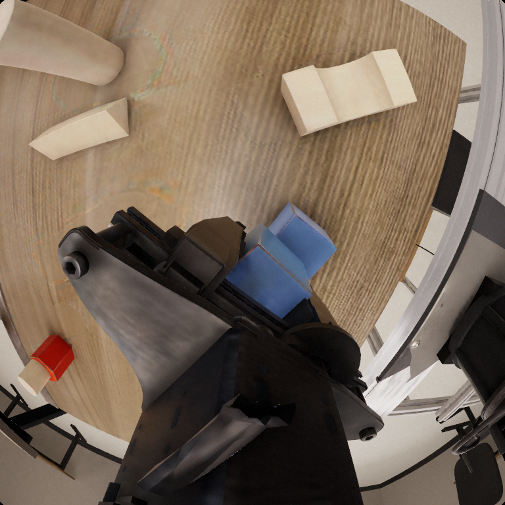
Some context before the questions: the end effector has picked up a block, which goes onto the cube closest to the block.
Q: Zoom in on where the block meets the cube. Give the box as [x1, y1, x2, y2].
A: [140, 130, 400, 390]
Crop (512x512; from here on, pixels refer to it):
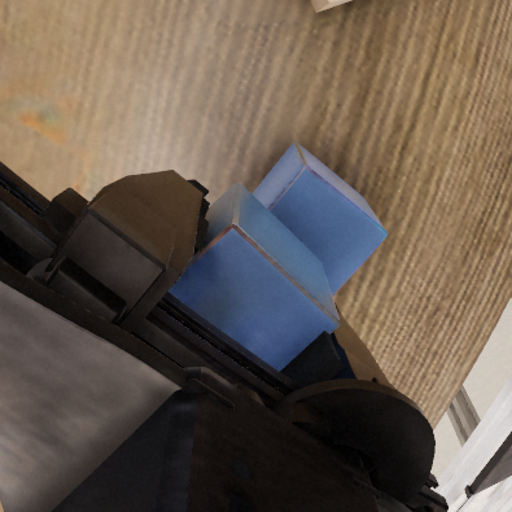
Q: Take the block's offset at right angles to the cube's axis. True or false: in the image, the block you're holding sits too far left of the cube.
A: True
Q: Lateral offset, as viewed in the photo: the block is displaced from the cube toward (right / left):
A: Left
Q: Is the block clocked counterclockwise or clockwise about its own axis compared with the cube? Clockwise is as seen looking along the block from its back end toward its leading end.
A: Clockwise
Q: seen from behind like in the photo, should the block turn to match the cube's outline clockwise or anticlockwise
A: anticlockwise
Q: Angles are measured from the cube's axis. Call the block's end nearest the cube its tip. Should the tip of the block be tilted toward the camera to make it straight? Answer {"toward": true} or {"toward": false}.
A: {"toward": true}
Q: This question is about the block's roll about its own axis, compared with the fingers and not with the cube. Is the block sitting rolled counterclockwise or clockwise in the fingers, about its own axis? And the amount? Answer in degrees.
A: 4.6° clockwise
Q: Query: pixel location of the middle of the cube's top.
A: (310, 246)
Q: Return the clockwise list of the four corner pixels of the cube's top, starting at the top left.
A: (304, 163), (393, 234), (314, 318), (226, 257)
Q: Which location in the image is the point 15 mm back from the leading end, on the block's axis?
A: (235, 290)
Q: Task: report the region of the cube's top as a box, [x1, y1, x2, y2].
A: [226, 163, 393, 318]
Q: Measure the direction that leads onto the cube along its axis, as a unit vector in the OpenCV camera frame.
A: [0.06, -0.39, 0.92]
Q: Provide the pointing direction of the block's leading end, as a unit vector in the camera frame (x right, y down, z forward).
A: [0.06, -0.36, 0.93]
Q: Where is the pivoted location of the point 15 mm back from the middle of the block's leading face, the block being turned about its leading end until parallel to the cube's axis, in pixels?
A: (235, 292)
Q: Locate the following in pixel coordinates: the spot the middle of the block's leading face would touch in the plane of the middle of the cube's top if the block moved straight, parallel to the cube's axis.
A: (237, 253)
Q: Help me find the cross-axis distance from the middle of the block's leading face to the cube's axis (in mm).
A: 18.4
